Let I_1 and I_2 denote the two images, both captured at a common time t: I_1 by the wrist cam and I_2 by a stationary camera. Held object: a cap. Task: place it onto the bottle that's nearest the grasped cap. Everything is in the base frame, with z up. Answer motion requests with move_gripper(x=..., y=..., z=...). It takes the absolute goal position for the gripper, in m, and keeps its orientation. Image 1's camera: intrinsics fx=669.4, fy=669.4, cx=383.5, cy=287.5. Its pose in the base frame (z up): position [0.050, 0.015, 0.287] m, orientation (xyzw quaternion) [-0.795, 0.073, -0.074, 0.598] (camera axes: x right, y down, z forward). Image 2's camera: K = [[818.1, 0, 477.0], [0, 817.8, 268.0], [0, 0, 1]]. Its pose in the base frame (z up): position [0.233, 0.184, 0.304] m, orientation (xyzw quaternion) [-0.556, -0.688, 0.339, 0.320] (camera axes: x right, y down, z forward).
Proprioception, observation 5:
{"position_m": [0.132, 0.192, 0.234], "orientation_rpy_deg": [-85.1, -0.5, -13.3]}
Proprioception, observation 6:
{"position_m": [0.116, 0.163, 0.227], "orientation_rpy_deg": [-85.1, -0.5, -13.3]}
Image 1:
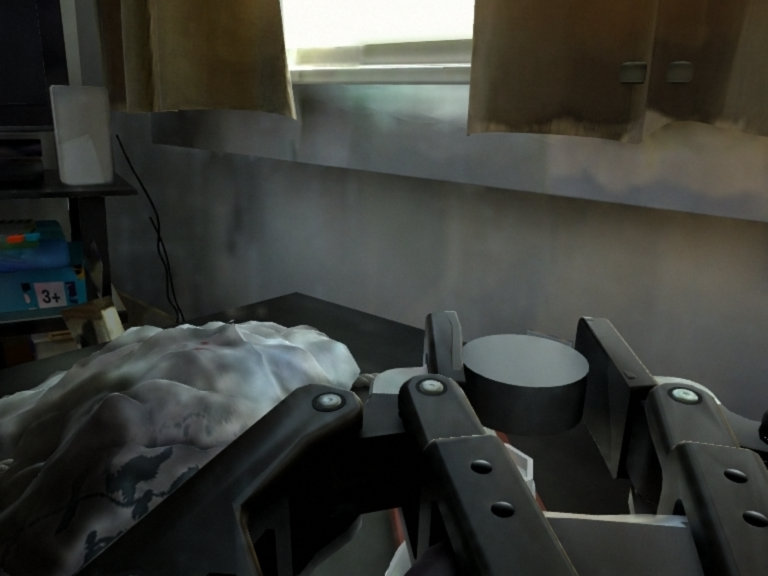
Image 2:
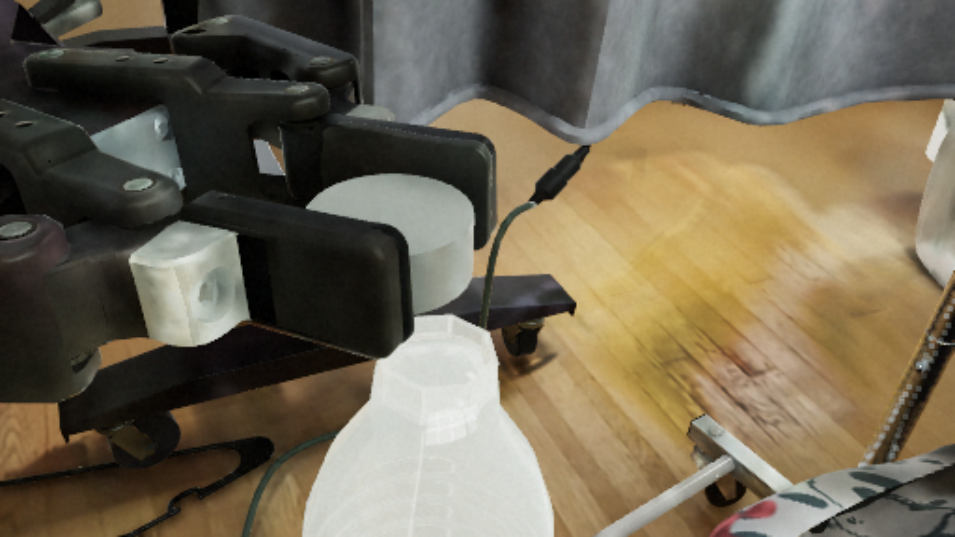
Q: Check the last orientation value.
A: [-85.1, -0.5, -13.3]
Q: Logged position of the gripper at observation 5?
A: [0.132, 0.192, 0.234]
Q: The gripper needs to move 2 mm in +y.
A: move_gripper(x=0.116, y=0.165, z=0.227)
